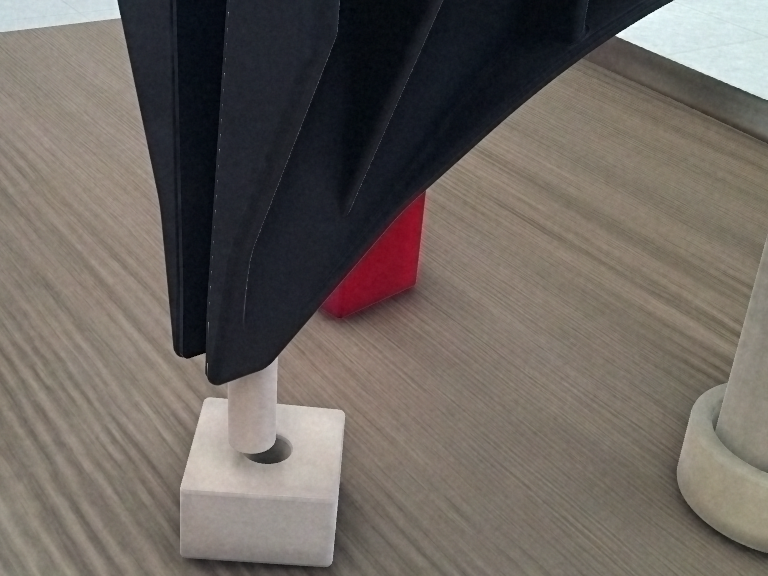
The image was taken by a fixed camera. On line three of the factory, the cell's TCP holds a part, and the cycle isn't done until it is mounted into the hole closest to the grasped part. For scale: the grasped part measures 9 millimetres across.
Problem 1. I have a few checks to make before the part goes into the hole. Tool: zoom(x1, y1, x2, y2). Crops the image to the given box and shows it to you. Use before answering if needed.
zoom(150, 320, 340, 510)
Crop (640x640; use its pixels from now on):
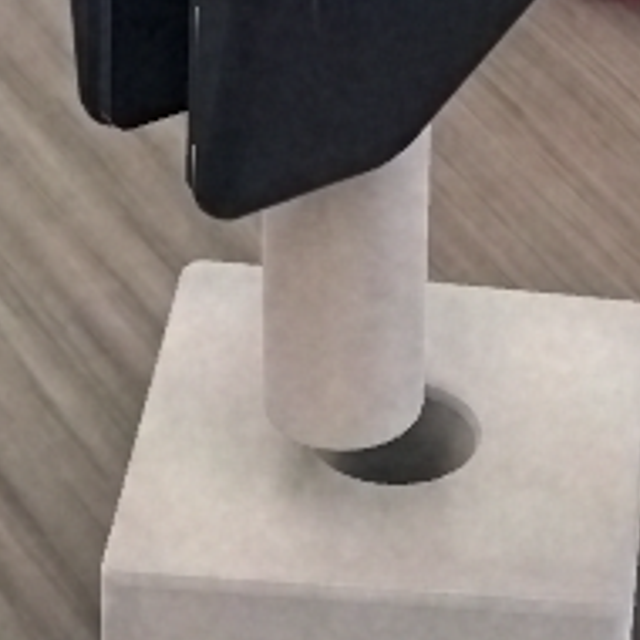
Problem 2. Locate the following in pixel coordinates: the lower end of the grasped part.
[342, 404]
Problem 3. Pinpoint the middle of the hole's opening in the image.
[394, 427]
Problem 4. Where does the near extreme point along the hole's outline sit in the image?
[393, 478]
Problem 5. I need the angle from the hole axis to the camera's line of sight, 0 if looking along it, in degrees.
53
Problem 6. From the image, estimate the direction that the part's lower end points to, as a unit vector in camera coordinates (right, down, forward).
[-0.06, 0.86, 0.50]
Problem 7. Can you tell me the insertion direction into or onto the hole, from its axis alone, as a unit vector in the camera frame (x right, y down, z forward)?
[-0.08, 0.87, 0.49]
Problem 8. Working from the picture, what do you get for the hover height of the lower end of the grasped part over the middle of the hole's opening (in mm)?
3.5
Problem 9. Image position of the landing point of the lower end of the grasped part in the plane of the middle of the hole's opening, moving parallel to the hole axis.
[341, 454]
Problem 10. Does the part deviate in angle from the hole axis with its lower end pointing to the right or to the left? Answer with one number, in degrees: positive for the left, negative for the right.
-1
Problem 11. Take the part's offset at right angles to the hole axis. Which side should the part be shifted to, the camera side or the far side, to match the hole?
The far side, 2.7 mm.
